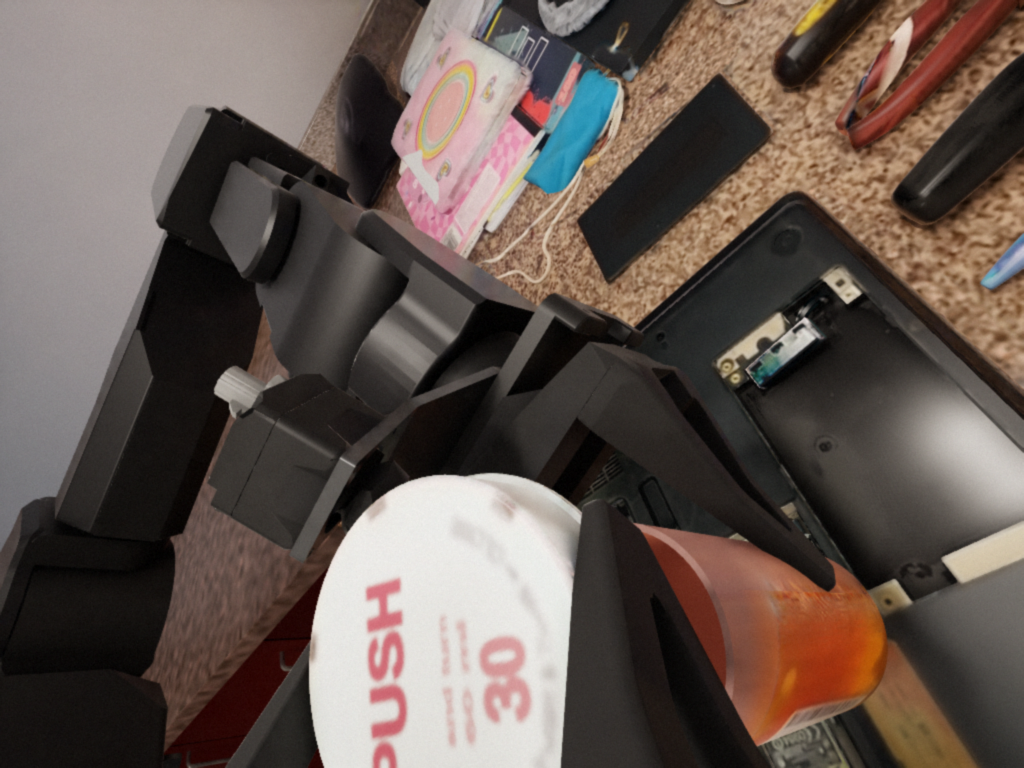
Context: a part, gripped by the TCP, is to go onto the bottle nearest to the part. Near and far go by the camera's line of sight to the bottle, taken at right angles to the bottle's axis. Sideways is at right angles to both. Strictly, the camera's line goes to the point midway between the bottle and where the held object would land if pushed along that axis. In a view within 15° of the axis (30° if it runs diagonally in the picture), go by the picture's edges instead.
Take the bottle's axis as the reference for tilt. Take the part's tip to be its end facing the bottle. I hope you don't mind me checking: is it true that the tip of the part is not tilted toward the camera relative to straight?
Yes

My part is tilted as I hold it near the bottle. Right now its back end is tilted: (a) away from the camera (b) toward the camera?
b
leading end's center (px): (483, 648)

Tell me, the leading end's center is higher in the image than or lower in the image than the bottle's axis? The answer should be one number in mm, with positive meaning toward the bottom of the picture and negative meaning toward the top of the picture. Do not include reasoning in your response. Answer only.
-1

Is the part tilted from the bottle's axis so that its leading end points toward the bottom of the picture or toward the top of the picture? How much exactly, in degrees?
up, 6°

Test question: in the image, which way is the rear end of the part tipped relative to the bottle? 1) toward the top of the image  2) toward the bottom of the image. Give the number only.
2
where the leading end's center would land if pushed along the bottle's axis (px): (621, 638)
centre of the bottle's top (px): (622, 641)
